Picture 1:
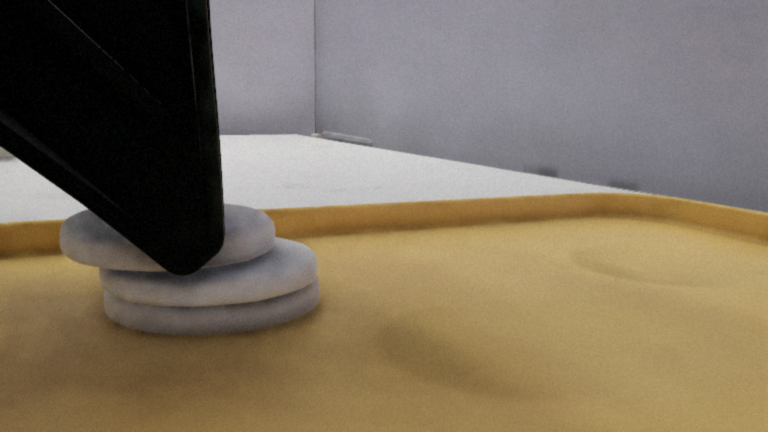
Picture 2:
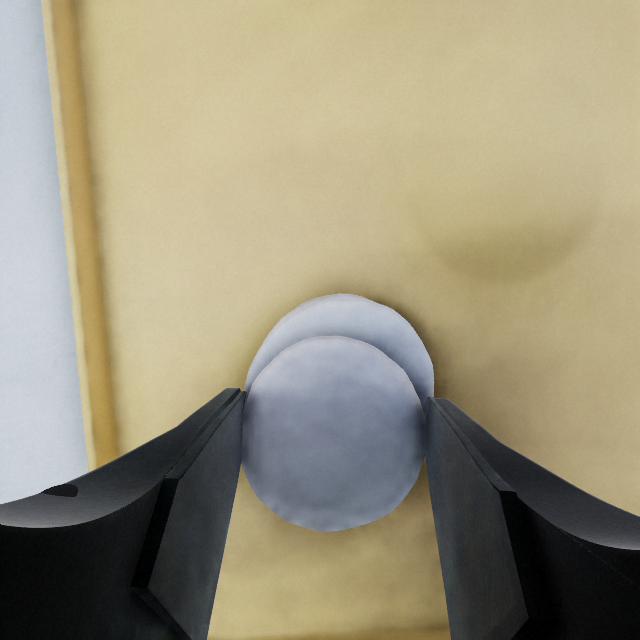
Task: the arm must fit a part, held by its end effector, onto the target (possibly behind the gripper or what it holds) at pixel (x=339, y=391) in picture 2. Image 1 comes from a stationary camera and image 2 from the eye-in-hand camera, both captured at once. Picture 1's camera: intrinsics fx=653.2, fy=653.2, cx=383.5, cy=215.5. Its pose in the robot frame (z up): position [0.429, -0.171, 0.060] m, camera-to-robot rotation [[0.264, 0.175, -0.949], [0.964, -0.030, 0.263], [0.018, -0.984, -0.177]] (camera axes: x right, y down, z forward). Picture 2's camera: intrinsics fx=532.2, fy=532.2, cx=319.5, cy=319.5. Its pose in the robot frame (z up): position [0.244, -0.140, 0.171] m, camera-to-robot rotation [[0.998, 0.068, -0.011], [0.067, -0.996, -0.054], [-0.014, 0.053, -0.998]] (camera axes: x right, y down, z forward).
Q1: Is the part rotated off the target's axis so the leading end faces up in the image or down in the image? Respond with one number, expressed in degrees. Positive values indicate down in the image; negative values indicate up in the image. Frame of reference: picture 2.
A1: +1
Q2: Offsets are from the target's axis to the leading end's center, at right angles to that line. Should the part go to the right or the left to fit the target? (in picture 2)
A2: It should go to the right.
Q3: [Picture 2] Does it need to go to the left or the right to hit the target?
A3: right
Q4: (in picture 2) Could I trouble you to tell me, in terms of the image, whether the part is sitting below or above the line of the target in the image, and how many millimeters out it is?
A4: Below, 11.1 mm
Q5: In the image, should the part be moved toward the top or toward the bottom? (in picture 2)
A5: Top
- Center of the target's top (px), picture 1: x=215, y=248
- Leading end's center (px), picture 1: x=172, y=244
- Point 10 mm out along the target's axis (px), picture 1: x=214, y=212
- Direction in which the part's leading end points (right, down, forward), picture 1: [-0.05, 0.98, 0.19]
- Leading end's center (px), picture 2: x=331, y=430
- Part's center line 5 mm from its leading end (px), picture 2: x=332, y=434
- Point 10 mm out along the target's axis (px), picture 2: x=340, y=398
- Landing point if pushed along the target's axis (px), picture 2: x=331, y=429
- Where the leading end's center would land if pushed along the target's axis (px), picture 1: x=172, y=249
